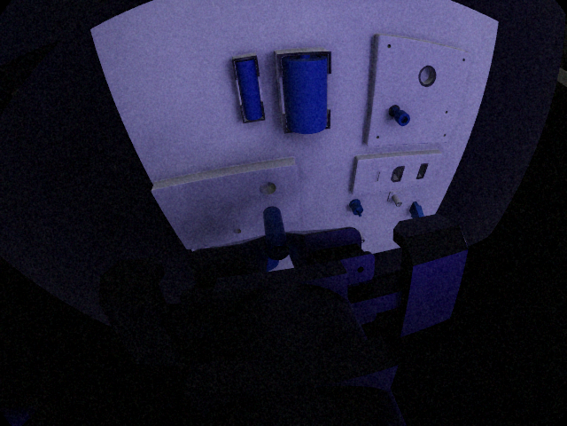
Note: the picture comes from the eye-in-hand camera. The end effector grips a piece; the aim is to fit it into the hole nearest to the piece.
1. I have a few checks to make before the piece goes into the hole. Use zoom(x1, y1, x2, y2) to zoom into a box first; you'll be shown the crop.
zoom(220, 170, 350, 300)
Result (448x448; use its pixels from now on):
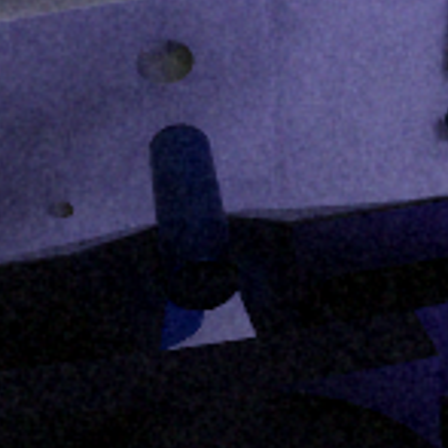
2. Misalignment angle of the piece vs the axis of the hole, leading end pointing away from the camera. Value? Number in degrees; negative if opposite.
+10.9
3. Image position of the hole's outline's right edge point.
(193, 59)
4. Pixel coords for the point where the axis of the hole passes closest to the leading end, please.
(177, 155)
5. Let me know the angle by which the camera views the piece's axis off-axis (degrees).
36.2 deg
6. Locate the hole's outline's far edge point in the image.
(167, 84)
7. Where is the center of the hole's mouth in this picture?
(164, 63)
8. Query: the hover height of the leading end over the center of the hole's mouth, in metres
0.036 m
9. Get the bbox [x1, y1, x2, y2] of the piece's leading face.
[148, 122, 210, 173]
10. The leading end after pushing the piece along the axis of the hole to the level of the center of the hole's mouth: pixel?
(166, 57)
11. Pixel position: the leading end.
(179, 148)
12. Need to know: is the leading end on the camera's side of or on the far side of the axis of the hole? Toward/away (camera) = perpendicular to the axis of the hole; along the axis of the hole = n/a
Camera's side
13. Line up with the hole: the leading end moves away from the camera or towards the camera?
Away
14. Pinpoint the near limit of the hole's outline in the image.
(161, 40)
